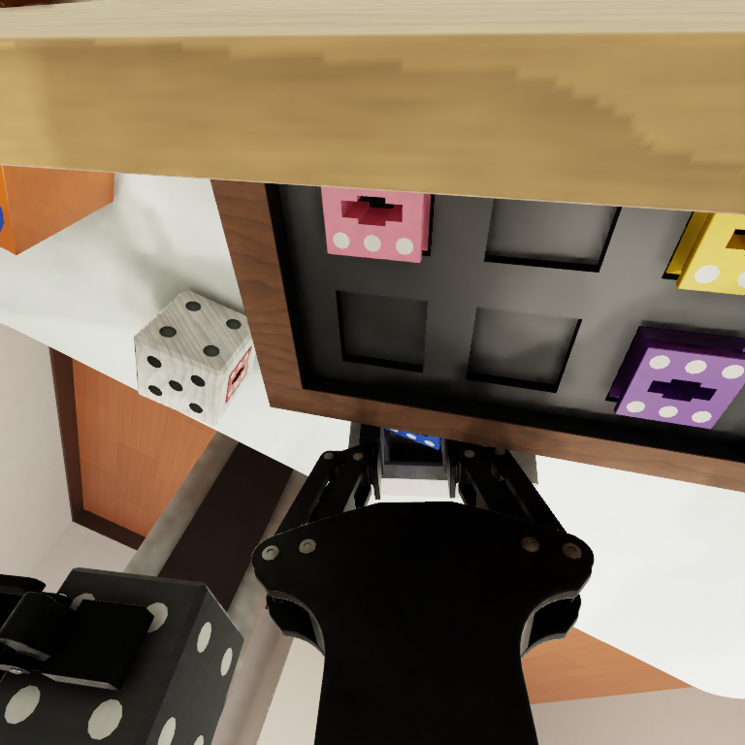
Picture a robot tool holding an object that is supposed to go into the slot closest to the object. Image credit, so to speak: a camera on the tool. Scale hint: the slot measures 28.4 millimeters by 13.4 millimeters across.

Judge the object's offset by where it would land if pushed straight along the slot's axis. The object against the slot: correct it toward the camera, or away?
toward the camera

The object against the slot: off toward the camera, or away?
away

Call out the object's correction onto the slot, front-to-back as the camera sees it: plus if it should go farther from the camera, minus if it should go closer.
-6.5 mm

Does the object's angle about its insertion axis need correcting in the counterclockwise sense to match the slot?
Yes.

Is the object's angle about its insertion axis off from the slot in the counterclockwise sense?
No.

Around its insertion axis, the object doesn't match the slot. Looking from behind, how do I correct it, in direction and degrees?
Counter-clockwise by 20°
